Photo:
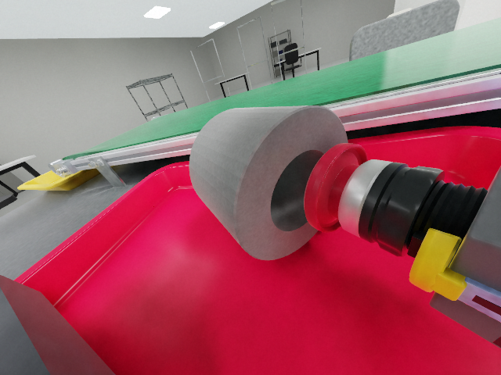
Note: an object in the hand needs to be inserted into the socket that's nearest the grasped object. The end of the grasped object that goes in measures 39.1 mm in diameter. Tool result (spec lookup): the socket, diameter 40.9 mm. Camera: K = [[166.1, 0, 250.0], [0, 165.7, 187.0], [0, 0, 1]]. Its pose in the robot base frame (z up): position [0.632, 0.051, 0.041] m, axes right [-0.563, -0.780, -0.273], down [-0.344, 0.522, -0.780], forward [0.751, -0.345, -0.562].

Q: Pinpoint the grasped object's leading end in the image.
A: x=327, y=186
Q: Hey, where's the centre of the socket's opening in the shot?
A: x=303, y=193
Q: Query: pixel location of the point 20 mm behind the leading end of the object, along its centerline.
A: x=377, y=201
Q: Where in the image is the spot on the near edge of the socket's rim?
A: x=276, y=183
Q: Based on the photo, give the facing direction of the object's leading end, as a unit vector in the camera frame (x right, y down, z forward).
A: [-0.56, -0.29, 0.78]
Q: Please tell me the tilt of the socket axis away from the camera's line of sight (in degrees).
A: 58
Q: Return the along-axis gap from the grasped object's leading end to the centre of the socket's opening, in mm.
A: 6
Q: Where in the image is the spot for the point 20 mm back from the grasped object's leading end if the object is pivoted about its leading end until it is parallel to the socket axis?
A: x=376, y=204
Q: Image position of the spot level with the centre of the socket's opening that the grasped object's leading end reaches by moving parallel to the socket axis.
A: x=315, y=181
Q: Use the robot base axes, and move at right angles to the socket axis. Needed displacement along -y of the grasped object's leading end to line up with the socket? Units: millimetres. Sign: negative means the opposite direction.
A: -9
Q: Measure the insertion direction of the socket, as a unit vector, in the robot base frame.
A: [1.00, 0.00, 0.00]
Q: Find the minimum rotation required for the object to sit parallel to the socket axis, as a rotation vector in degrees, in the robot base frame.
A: [0, -3, -1]
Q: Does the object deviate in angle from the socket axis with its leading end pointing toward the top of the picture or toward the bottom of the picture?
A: down
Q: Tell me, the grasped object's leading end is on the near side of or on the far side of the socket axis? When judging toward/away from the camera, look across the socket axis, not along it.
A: far side
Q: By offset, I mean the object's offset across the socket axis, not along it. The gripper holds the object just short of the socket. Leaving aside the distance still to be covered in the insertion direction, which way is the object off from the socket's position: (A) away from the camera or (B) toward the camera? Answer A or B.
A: A
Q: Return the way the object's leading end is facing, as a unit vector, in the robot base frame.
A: [1.00, 0.01, -0.06]
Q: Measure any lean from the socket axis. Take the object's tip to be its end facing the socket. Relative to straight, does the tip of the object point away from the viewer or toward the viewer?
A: away
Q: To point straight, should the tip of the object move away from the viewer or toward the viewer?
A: toward
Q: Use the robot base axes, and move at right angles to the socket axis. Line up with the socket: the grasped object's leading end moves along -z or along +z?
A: -z
